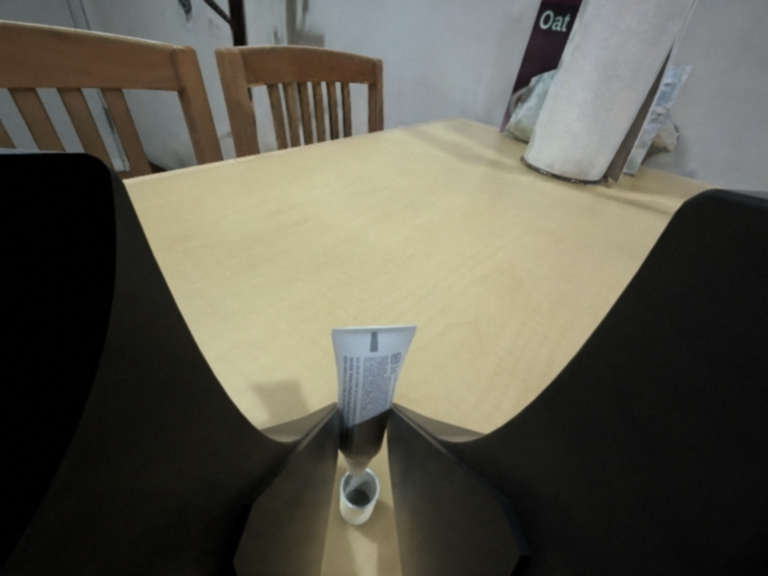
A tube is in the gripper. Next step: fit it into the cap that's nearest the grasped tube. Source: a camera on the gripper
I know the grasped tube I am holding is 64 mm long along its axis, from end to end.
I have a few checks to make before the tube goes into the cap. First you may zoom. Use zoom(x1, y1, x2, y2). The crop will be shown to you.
zoom(270, 400, 400, 530)
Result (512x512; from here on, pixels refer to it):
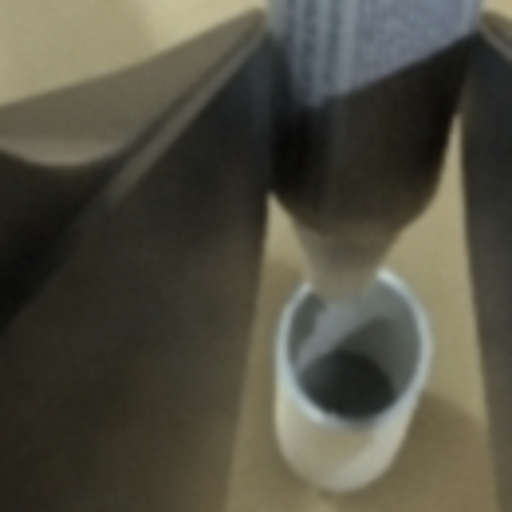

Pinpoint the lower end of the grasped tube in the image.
x=340, y=273

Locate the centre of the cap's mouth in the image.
x=354, y=343

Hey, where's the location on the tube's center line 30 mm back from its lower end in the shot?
x=370, y=47

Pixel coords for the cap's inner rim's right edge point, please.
x=419, y=357

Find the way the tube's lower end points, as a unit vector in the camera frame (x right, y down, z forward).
[-0.12, 0.88, 0.46]

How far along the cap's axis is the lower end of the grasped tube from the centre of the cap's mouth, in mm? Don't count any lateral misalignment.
9 mm

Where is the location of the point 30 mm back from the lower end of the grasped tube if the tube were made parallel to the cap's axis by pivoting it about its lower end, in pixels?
x=371, y=105

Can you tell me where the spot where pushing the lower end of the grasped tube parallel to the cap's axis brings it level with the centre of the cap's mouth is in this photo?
x=333, y=314

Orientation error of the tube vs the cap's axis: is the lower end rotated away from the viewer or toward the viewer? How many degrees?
Toward, 10.2 degrees

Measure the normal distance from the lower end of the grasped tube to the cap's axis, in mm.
3 mm
